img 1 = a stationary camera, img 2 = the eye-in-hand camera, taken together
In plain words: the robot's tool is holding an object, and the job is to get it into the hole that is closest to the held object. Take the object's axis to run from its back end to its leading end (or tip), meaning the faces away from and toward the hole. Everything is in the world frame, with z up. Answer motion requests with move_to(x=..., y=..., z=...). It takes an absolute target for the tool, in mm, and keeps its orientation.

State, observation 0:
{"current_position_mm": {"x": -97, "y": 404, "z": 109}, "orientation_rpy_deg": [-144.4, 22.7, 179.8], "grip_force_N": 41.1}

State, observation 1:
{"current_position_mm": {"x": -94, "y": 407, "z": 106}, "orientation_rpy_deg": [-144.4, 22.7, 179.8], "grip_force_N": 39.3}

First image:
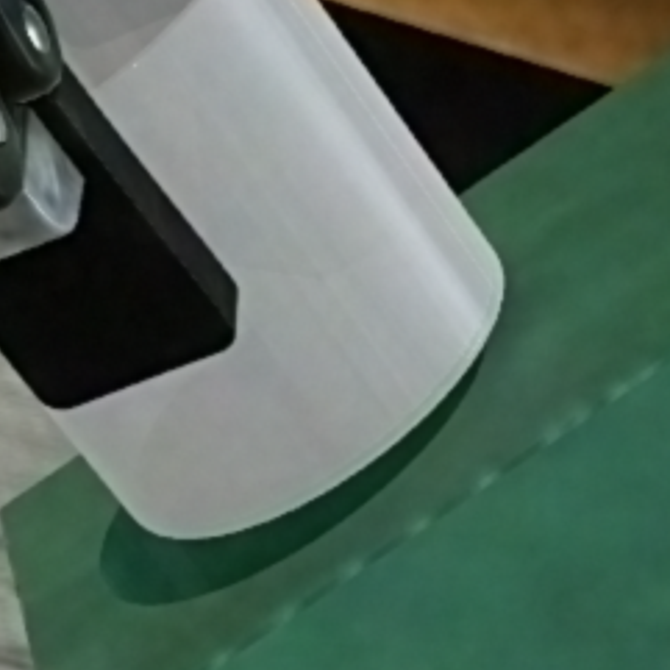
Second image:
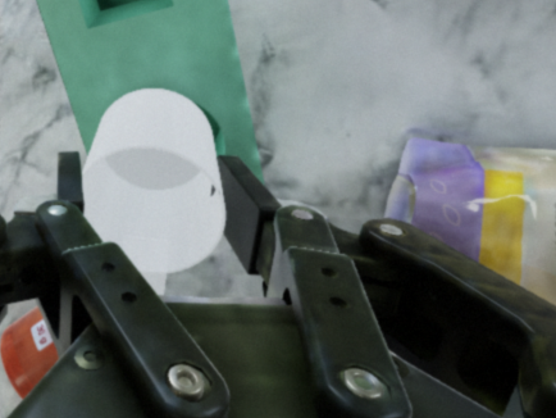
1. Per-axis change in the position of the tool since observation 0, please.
{"x": 3, "y": 3, "z": -3}
